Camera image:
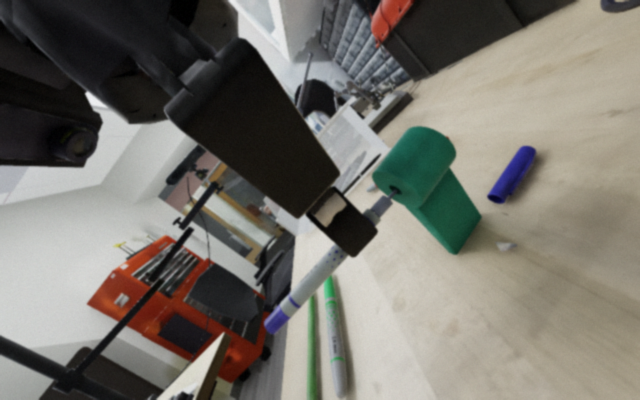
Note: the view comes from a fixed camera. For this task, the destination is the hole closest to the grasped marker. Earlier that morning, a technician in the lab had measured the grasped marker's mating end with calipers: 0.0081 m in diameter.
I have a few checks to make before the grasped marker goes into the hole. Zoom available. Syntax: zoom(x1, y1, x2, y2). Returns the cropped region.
zoom(340, 140, 440, 240)
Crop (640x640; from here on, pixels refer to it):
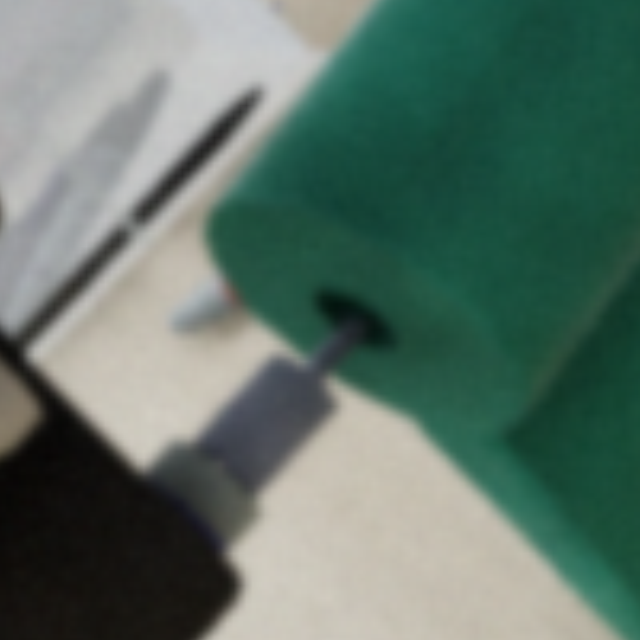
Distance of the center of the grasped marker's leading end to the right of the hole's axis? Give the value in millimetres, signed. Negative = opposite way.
0.5
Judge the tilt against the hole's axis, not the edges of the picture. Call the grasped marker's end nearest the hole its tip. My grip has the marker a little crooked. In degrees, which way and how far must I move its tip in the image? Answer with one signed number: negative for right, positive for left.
5.4°
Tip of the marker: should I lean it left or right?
Left.
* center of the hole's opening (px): [354, 320]
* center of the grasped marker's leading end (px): [362, 319]
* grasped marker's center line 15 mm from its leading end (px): [258, 432]
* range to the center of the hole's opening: 14.4 cm
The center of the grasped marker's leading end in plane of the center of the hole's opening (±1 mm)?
yes
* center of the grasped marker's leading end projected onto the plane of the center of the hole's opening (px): [362, 319]
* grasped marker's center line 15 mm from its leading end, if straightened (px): [272, 439]
